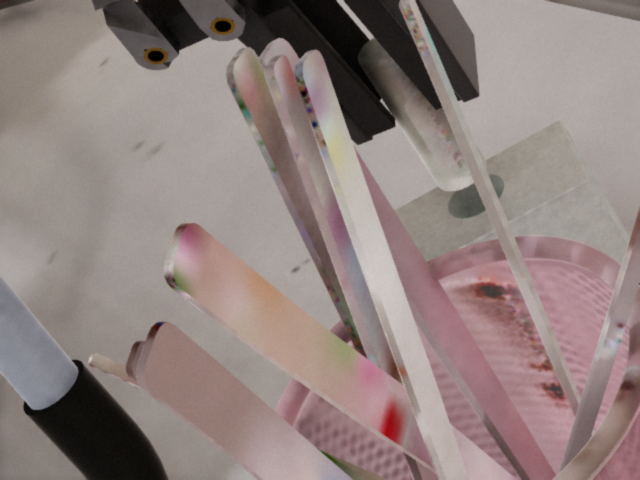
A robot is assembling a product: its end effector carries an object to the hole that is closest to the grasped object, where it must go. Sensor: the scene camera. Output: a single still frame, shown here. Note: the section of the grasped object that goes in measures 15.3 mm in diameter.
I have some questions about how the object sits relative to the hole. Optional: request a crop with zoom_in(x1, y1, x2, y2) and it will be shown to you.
zoom_in(350, 40, 590, 280)
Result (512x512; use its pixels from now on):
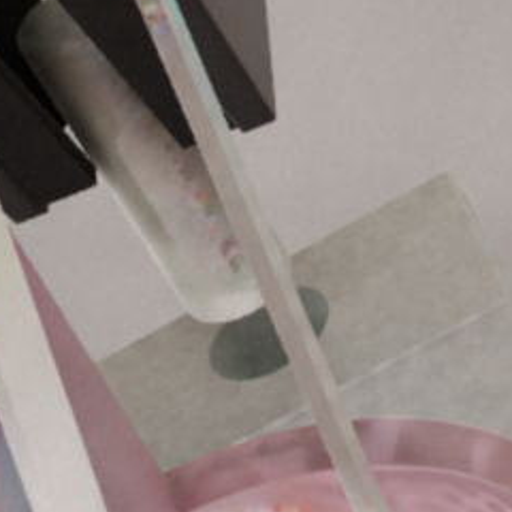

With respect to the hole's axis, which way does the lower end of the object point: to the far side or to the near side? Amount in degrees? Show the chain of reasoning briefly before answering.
If it were straight, the object would be seen about 57° from end-on
It's seen about 59° from end-on
Its top leans 59 - 57 = 2° to the far side, so its lower end points to the near side
Final answer: Near side, 2°

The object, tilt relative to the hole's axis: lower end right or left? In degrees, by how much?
Left, 1°

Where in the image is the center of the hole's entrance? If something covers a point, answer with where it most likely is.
(268, 333)

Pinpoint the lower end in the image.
(244, 292)

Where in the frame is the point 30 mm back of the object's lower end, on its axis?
(138, 115)

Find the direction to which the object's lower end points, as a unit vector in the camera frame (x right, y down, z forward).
[0.48, 0.72, 0.50]

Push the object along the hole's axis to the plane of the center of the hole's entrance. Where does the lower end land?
(270, 333)

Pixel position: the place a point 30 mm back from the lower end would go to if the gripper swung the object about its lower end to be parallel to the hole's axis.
(135, 122)
